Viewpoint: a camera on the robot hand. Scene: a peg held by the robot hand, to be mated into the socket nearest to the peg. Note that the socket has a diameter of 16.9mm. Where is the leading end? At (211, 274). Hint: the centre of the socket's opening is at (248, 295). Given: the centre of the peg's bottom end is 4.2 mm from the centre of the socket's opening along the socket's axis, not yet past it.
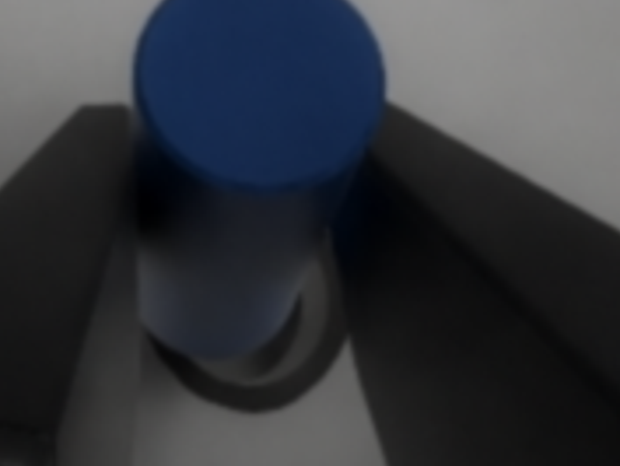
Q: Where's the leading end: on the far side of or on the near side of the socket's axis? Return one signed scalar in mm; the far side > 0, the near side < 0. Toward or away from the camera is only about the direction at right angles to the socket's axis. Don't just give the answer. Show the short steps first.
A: Leading end at (211, 274), socket at (248, 295)
Gap along the axis ≈ 4.2 mm
Pushed straight in, it lands at (199, 277)
Its miss has a component of 44.2 px to the near side
Scale that way ≈ 9.67 px/mm
Offset = 44.2 / 9.67 = 4.6 mm
=> -4.6
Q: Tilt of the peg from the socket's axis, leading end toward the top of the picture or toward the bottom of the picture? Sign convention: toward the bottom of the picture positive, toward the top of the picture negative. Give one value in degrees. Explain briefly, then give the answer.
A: Leading end at (211, 274)
30 mm back along its center line: (234, 171)
If it were straight, that would be at (327, 245)
The difference has a component of 92.1 px toward the top of the picture
At about 13.47 px/mm, that's 92.1 / 13.47 = 6.8 mm
Its tail end leans asin(6.8 / 30) = 13° that way, so its leading end points toward the bottom of the picture
=> 13
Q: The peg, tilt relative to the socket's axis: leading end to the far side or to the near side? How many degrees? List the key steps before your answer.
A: Leading end at (211, 274)
30 mm back along its center line: (234, 171)
If it were straight, that would be at (327, 245)
The difference has a component of 67.1 px to the near side
At about 12.39 px/mm, that's 67.1 / 12.39 = 5.4 mm
Its tail end leans asin(5.4 / 30) = 10° that way, so its leading end points to the far side
=> 10 degrees to the far side
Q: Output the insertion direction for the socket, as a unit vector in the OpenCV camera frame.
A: [-0.22, 0.29, 0.93]
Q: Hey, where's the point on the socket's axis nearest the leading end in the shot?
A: (262, 292)
